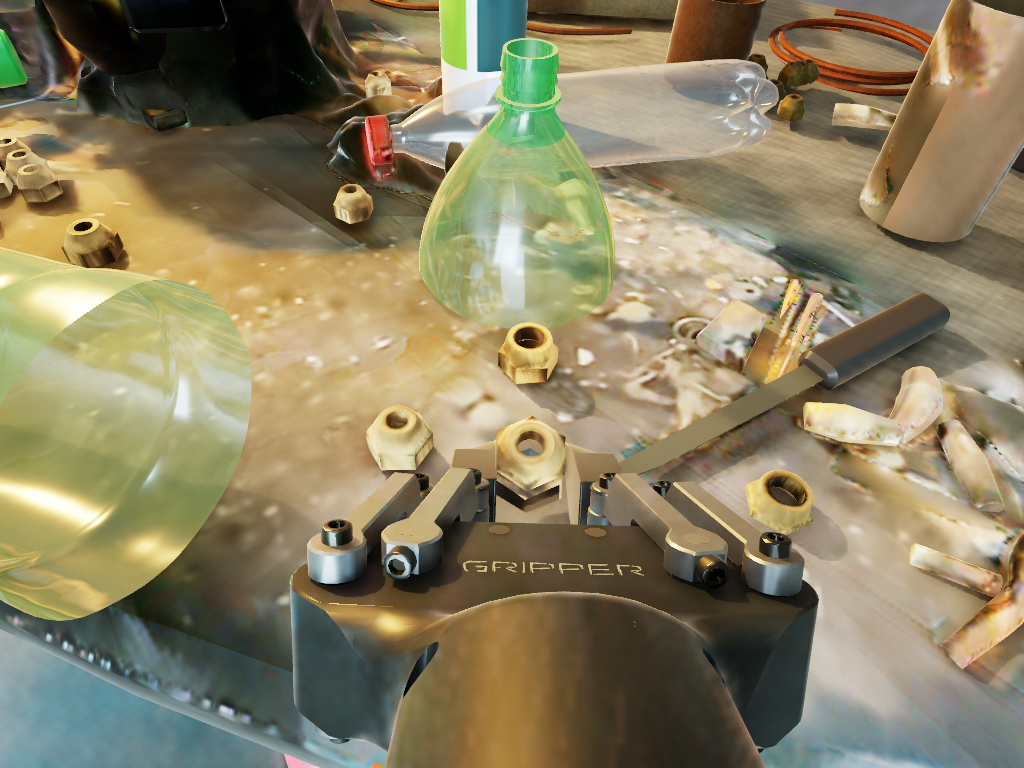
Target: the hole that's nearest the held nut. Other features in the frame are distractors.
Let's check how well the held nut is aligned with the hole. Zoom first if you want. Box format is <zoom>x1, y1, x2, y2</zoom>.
<zoom>440, 390, 620, 570</zoom>
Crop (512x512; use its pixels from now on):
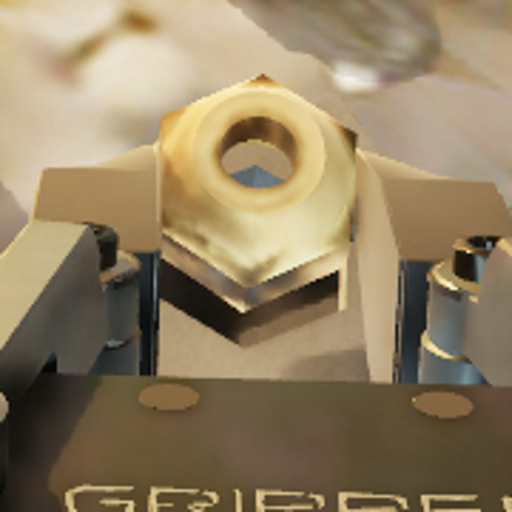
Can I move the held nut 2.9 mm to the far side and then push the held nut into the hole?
No. Tilt the held nut's top 16° to the far side, pivoting on its bottom. Then make that move, and slide it straight in.
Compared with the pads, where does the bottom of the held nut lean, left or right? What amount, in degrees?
0°
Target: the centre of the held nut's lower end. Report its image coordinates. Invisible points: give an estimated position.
[250, 207]
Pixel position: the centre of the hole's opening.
[250, 253]
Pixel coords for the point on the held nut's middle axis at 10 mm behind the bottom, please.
[255, 178]
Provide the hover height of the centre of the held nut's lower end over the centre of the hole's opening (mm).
13.9 mm
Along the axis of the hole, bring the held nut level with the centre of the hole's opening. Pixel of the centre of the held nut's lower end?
[245, 271]
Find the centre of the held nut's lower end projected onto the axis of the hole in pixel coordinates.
[255, 189]
